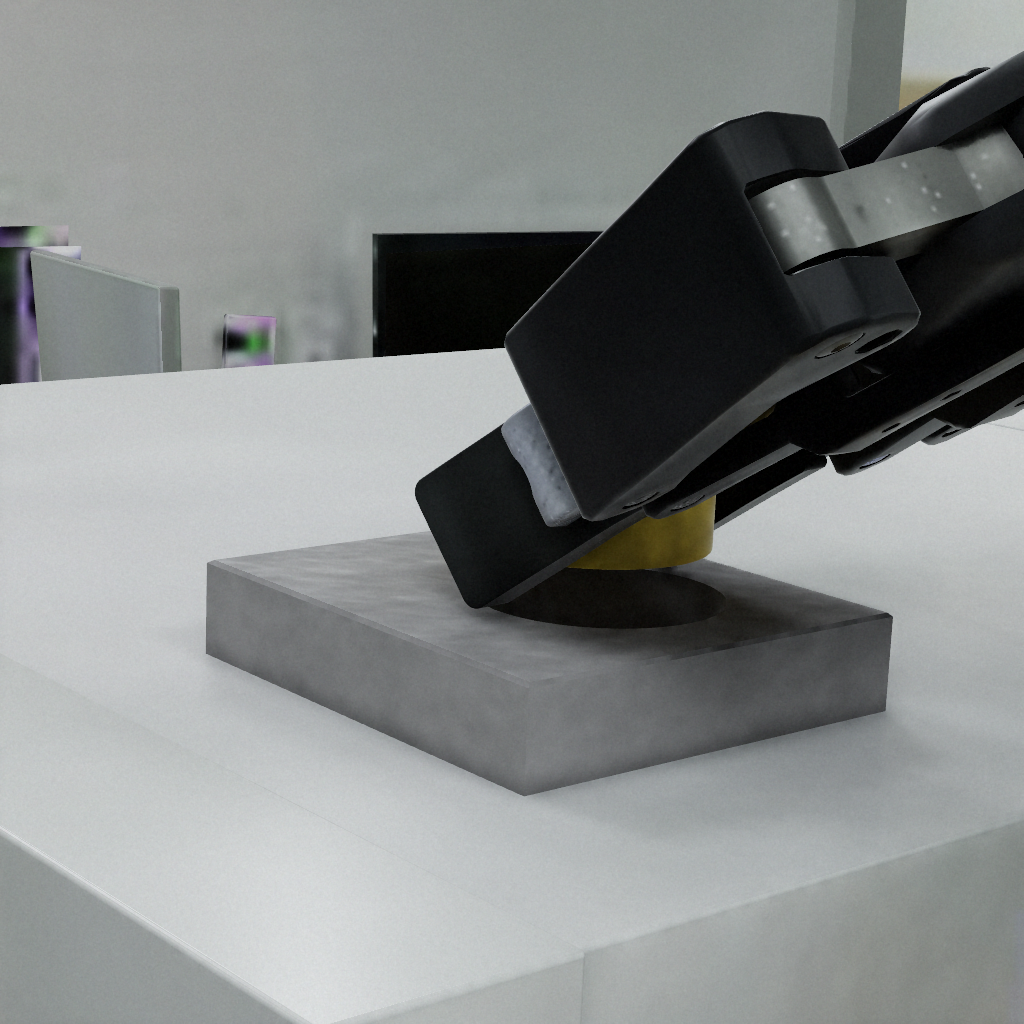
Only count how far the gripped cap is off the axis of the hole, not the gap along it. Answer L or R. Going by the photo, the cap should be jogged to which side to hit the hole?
R
